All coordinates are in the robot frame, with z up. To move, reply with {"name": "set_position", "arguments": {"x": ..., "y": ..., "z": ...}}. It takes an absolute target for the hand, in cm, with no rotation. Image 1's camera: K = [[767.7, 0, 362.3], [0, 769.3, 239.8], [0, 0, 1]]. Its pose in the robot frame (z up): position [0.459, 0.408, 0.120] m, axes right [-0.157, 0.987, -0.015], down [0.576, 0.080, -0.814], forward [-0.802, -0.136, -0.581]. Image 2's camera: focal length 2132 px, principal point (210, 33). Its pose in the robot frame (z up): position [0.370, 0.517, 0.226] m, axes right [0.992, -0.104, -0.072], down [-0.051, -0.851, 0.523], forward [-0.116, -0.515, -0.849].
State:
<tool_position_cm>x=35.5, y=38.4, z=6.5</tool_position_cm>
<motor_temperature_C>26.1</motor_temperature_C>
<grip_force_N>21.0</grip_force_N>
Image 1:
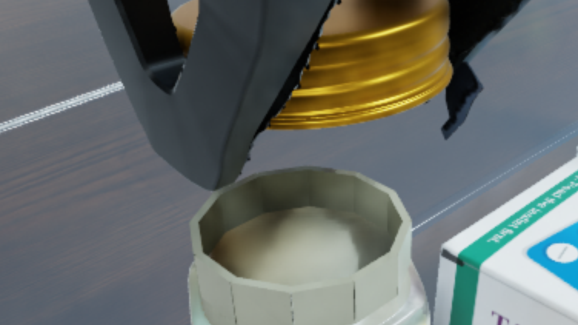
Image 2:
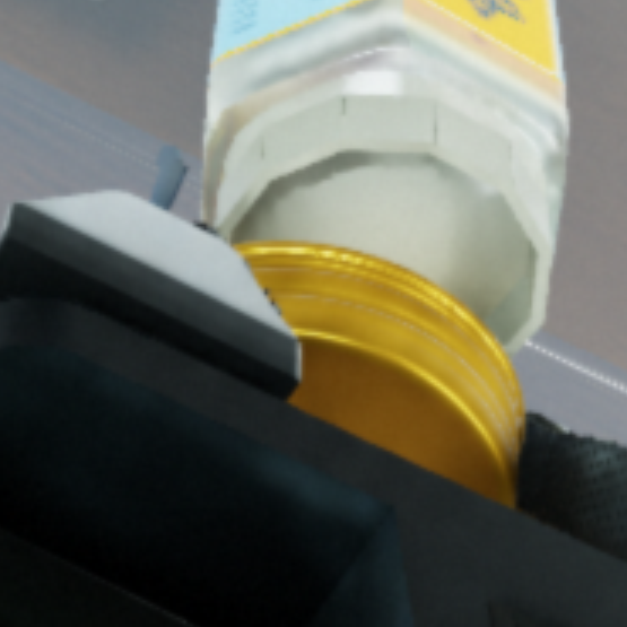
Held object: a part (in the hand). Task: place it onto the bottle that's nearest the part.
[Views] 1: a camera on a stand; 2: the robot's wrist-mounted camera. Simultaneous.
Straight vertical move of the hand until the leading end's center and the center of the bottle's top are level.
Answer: {"name": "set_position", "arguments": {"x": 35.5, "y": 38.4, "z": 4.4}}
